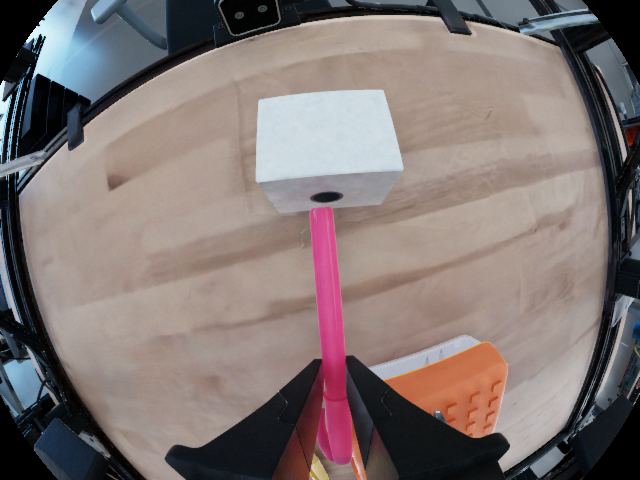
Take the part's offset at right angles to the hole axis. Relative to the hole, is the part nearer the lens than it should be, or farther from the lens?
Nearer
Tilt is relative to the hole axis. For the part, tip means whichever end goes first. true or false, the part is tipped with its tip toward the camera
true
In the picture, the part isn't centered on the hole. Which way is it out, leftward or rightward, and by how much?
Leftward, 2.8 mm
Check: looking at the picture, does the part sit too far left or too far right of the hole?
Too far left
